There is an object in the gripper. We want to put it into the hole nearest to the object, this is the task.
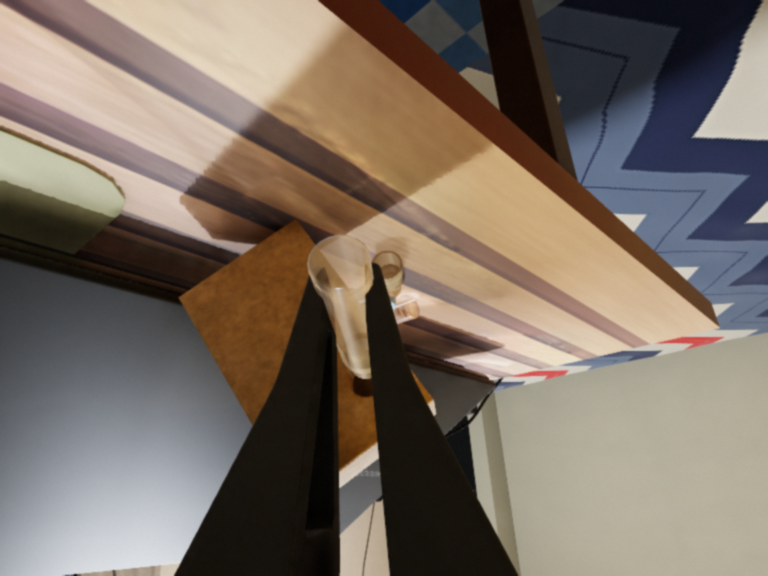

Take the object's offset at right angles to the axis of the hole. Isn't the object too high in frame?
Yes
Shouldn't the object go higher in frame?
No
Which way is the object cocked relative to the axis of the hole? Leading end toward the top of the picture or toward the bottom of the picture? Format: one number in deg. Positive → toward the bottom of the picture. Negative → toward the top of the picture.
5
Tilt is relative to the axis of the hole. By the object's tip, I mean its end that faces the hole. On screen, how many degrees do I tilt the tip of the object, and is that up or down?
5°, up
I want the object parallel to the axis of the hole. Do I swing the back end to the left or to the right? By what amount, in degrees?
4° left
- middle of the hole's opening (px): (367,375)
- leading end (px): (366,364)
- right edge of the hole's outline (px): (388,374)
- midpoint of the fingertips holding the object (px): (347,273)
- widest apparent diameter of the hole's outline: 44 px
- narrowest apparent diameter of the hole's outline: 42 px
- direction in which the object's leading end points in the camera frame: [0.05, 0.47, 0.88]
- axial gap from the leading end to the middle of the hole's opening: 2.0 mm
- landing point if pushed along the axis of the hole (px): (367,365)
